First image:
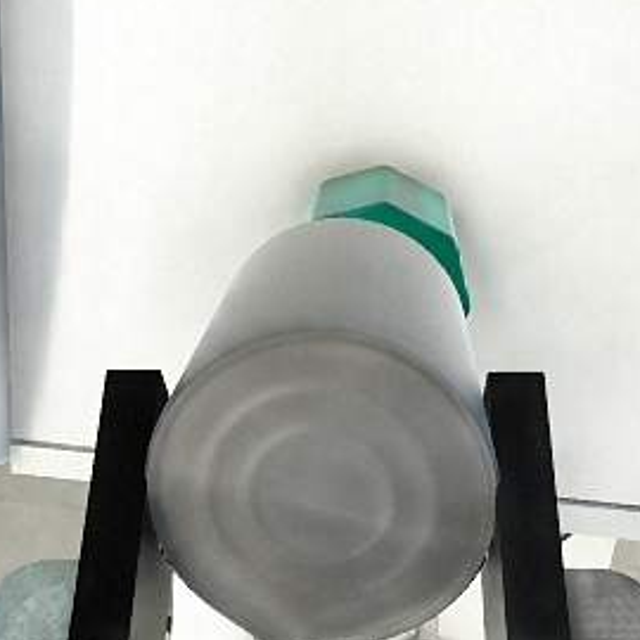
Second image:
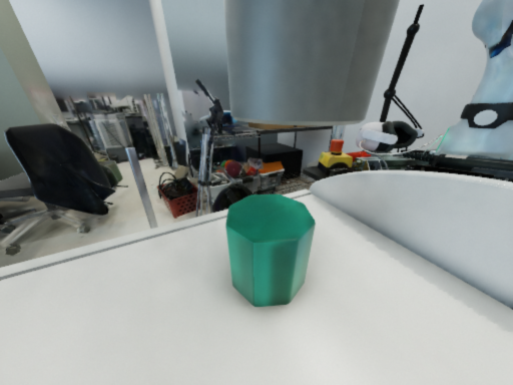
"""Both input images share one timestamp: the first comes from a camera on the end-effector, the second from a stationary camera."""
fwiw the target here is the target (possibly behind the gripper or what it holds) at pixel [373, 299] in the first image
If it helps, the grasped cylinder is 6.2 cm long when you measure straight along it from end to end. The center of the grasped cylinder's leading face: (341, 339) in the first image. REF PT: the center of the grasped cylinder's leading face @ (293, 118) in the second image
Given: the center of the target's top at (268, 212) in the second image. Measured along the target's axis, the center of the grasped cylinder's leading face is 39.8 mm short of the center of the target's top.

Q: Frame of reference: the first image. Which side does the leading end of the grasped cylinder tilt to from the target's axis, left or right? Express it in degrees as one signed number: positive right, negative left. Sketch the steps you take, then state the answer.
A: Leading end at (341, 339)
50 mm back along its center line: (325, 460)
If it were straight, that would be at (326, 470)
The difference has a component of 2.1 px left
At about 7.6 px/mm, that's 2.1 / 7.6 = 0.3 mm
Its tail end leans asin(0.3 / 50) = 0° that way
Answer: 0
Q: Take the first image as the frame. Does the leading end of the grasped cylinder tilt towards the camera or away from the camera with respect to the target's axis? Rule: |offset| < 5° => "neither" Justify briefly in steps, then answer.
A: Leading end at (341, 339)
50 mm back along its center line: (325, 460)
If it were straight, that would be at (326, 470)
The difference has a component of 9.6 px towards the camera
At about 6.78 px/mm, that's 9.6 / 6.78 = 1.4 mm
Its tail end leans asin(1.4 / 50) = 2° that way, so its leading end points away from the camera
Answer: neither
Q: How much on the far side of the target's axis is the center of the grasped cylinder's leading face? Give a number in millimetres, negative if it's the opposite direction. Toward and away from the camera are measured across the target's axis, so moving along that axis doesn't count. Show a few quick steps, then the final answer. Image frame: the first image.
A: The first image: leading end at (341, 339), target at (373, 299)
The second image: leading end at (293, 118), target at (268, 212)
Let g be the gap along the axis, d the offset away from the first image's camera, and s the offset to the right in the first image
s ≈ -5.5 mm
In the first image it looks 7.0 mm out along the axis: 0.31 g + 0.95 d + 0.04 s = 7.0
In the second image it looks 32.6 mm out along the axis: 0.84 g + 0.46 d - 0.3 s = 32.6
Solving: g = 39.8 mm, d = -5.4 mm
Answer: -5.4
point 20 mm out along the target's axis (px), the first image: (372, 331)
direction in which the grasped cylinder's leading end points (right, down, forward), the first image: [0.07, -0.39, 0.92]
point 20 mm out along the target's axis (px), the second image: (270, 171)
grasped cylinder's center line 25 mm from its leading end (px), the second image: (303, 21)
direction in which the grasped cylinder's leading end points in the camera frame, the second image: [-0.01, 0.88, 0.47]
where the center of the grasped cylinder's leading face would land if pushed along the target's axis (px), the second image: (285, 214)
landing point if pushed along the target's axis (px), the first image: (348, 273)
